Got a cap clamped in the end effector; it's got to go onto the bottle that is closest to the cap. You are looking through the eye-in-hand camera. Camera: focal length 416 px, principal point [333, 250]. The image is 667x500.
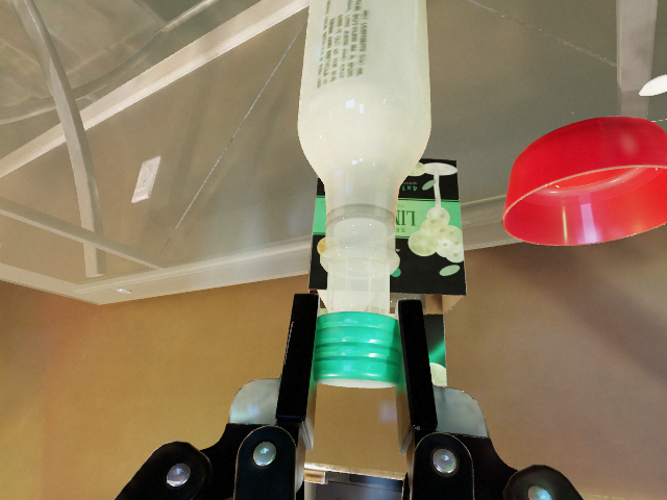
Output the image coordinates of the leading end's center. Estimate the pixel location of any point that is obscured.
[357, 321]
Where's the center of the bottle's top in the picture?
[357, 311]
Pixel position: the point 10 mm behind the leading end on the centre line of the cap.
[356, 356]
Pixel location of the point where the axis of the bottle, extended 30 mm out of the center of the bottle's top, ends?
[354, 416]
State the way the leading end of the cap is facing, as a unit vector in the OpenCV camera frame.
[0.06, -0.92, 0.39]
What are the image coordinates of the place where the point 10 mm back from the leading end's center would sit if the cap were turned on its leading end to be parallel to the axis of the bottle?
[356, 356]
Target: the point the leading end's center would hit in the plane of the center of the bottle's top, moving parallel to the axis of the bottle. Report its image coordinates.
[357, 308]
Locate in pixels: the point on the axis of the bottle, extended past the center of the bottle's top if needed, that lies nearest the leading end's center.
[357, 323]
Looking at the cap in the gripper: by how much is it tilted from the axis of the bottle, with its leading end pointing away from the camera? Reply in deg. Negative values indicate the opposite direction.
1
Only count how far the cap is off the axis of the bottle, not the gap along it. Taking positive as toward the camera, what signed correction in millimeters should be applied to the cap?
-3 mm
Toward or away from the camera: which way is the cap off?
Toward the camera
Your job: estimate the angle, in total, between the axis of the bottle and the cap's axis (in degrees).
1°
